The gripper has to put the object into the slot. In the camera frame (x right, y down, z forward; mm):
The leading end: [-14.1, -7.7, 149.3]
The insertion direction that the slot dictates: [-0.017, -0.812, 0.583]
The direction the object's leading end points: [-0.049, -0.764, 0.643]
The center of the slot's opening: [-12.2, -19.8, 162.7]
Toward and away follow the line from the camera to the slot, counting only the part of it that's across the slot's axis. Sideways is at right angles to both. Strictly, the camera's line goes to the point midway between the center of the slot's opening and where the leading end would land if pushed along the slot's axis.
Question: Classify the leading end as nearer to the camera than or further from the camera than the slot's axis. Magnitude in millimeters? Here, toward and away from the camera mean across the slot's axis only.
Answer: Nearer, 3.6 mm
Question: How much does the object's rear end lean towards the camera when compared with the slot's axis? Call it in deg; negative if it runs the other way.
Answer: 5
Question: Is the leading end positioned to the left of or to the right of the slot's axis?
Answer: Left
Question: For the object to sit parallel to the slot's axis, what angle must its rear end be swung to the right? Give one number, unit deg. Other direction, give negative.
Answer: -1
